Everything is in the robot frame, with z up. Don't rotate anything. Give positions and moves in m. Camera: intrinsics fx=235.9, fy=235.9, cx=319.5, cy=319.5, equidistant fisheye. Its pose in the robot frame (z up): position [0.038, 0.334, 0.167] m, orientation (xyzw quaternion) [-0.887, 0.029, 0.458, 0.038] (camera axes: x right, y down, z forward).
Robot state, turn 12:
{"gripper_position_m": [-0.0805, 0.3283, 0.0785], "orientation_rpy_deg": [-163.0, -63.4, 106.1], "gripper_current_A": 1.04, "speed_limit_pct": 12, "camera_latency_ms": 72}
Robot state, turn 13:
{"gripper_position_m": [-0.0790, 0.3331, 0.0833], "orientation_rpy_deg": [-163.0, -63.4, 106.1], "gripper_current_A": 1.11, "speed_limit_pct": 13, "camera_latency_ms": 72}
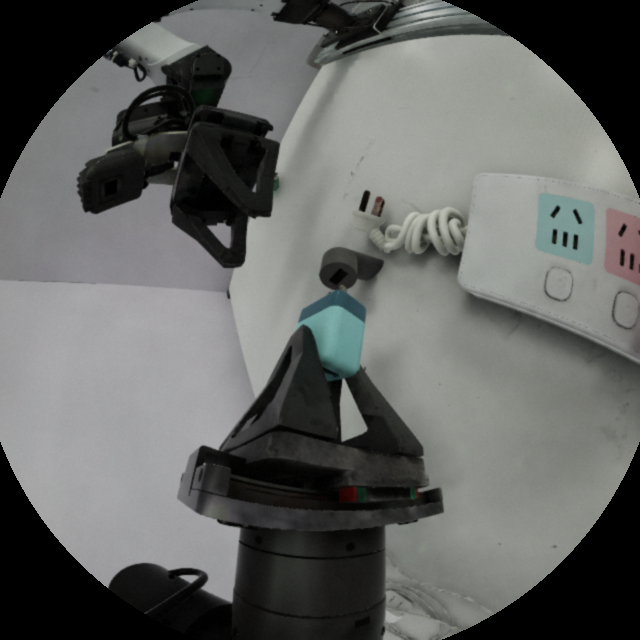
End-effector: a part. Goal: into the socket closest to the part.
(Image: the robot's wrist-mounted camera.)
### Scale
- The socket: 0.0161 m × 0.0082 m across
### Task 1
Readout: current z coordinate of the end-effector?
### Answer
0.0833

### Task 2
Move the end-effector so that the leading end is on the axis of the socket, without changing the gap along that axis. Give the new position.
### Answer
[-0.0859, 0.3278, 0.0789]

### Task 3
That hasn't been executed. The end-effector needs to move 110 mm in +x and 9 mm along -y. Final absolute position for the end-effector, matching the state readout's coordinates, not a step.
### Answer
[0.0310, 0.3241, 0.0833]

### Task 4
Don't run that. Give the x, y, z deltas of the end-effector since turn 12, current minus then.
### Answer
[0.0015, 0.0048, 0.0048]
